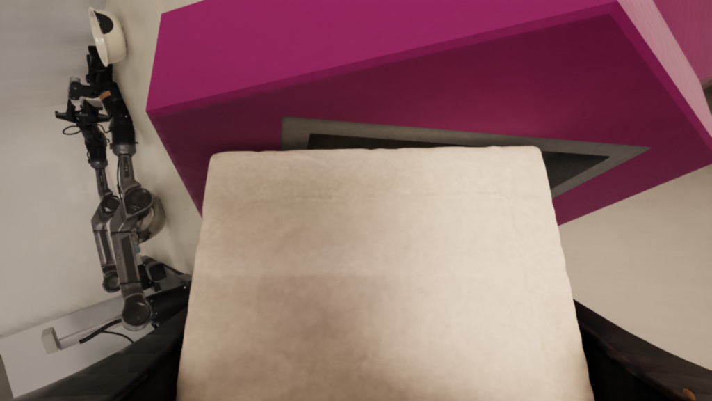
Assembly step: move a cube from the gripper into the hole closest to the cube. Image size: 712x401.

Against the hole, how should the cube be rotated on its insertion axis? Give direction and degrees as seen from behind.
Clockwise 12°
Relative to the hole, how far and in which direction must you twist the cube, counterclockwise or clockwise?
Twist it 12° clockwise.
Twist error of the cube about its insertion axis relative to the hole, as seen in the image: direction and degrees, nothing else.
counterclockwise 12°
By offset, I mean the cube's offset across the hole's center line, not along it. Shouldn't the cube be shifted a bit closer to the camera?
No
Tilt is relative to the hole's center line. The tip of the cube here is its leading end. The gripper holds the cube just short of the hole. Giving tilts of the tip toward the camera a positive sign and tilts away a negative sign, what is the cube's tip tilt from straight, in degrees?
-4°
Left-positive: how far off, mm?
15.6 mm
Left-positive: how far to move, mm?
-15.6 mm
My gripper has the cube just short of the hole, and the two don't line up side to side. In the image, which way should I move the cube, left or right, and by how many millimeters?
Right, 15.6 mm
